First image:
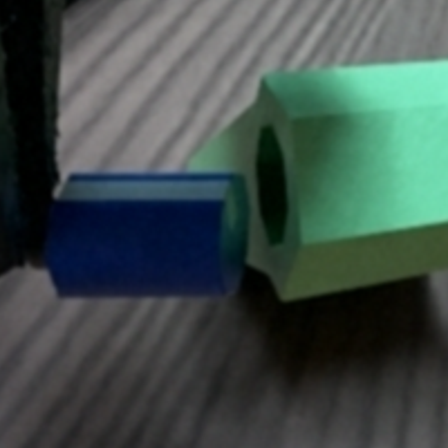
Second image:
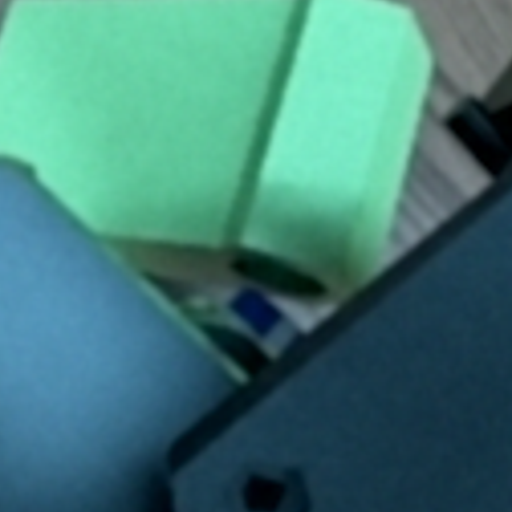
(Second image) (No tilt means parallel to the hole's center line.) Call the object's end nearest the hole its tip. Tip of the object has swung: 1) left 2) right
2
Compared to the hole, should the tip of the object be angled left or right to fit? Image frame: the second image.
Left.
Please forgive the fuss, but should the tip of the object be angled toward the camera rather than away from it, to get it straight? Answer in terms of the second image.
No
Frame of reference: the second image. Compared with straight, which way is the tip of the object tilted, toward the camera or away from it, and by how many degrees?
Toward the camera, 5°
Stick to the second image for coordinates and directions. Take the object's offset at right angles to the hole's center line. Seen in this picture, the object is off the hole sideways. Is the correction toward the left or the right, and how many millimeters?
Toward the left, 2.2 mm
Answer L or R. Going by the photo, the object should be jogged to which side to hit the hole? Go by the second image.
L
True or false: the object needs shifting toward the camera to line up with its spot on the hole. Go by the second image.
True
